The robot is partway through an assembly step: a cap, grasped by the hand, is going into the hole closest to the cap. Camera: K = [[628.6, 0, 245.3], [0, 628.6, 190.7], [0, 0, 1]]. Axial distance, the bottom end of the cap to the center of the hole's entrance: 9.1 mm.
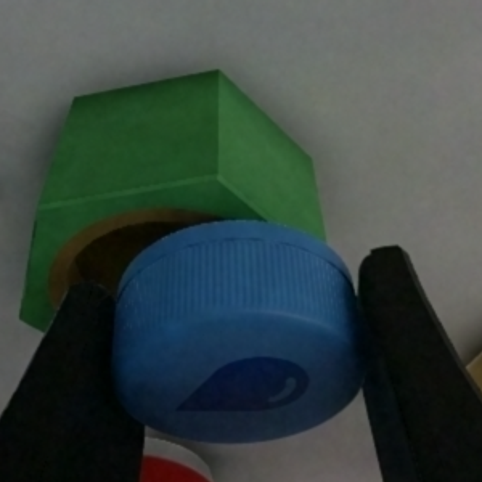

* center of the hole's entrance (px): [170, 297]
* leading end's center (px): [236, 301]
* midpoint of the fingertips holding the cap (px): [239, 309]
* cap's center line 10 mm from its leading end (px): [239, 366]
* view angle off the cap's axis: 53°
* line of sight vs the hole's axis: 50°
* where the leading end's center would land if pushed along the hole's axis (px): [235, 252]
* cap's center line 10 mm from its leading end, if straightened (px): [237, 364]
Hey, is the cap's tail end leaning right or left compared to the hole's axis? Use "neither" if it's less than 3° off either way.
neither
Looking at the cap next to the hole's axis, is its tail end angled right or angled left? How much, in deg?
1° right
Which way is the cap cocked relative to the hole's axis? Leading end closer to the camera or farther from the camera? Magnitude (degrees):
3° closer
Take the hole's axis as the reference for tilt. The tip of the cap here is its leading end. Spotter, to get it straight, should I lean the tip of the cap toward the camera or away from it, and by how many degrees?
Away from the camera, 3°
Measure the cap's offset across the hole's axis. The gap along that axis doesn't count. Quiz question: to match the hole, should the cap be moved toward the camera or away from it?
Away from it
